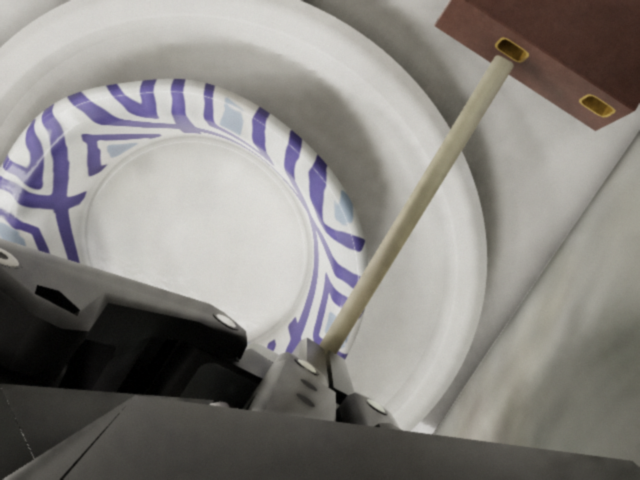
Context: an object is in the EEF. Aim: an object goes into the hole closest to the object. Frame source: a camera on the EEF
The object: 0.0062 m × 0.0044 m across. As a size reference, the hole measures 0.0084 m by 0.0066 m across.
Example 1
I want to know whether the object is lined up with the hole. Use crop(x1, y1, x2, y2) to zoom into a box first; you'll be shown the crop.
crop(450, 30, 560, 140)
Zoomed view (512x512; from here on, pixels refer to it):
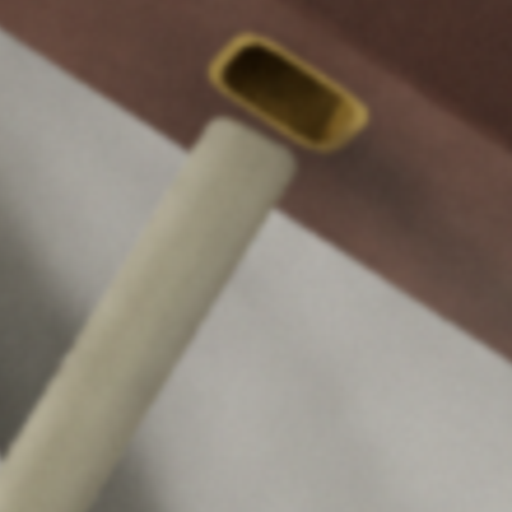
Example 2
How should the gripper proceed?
Twist the object 8° clockwise, as seen from its back end. Then guide it straight in.
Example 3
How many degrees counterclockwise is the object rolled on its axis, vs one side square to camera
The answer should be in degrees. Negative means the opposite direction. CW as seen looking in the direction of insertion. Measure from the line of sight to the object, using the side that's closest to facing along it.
0
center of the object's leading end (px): x=252, y=147
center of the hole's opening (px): x=287, y=94
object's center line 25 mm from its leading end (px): x=55, y=468
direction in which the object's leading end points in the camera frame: [0.53, -0.83, 0.15]
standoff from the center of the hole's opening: 4 mm
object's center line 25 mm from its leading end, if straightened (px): x=57, y=470
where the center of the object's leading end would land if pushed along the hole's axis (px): x=286, y=91
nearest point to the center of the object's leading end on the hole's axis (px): x=253, y=150
